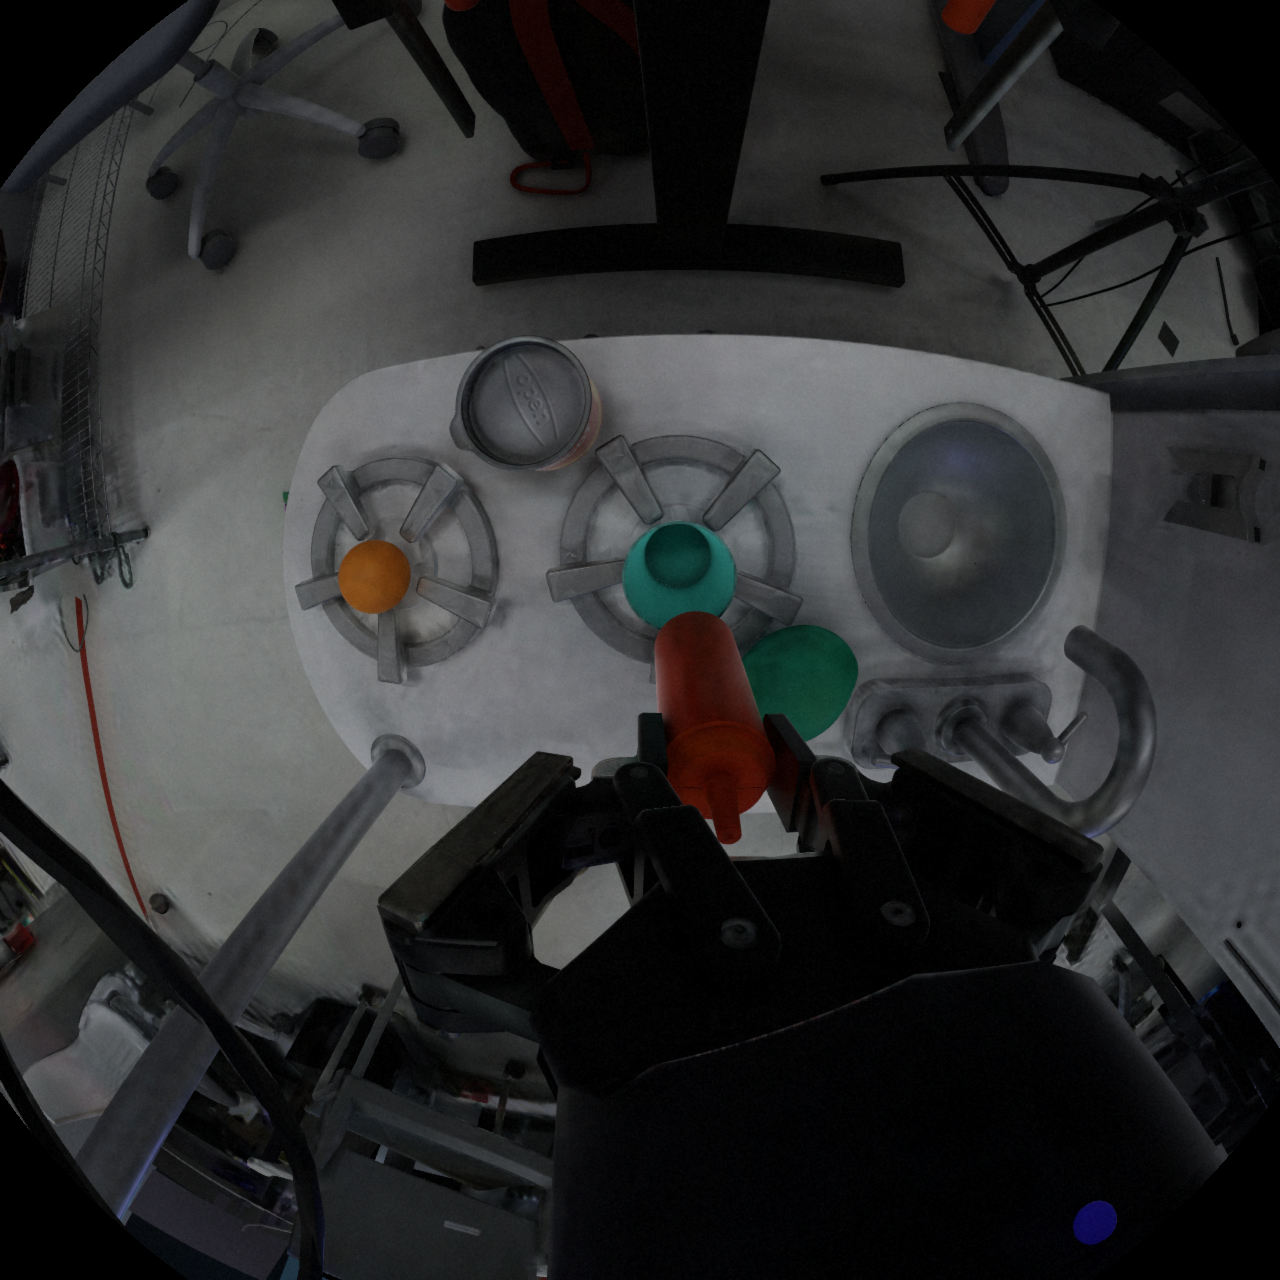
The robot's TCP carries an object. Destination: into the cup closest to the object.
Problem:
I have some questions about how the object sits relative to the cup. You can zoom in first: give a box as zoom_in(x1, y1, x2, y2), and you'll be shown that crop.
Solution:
zoom_in(470, 440, 880, 850)
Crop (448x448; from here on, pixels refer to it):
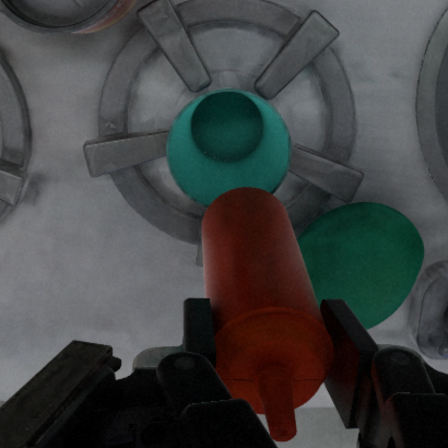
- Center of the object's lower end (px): (245, 227)
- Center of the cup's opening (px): (229, 151)
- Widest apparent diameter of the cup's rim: 120 px
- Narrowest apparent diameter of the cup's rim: 116 px
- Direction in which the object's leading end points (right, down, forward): [0.01, -0.42, 0.91]
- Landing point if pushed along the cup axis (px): (245, 225)
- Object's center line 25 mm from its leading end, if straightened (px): (248, 249)

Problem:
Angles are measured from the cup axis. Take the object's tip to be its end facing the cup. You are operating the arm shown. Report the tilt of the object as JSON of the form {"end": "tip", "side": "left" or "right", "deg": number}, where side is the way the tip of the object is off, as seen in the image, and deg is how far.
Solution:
{"end": "tip", "side": "left", "deg": 3}

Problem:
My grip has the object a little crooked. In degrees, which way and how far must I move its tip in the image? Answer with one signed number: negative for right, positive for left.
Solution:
-3°

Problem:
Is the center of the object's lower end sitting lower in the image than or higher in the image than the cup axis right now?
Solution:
Lower

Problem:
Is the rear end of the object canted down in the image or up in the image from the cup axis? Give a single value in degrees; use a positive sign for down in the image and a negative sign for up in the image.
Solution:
7

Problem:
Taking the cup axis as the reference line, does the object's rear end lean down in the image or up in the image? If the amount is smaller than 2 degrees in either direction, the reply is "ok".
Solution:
Down

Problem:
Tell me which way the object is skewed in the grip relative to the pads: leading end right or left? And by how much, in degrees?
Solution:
2 degrees right

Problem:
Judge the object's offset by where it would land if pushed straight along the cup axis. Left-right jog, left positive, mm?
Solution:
7.1 mm
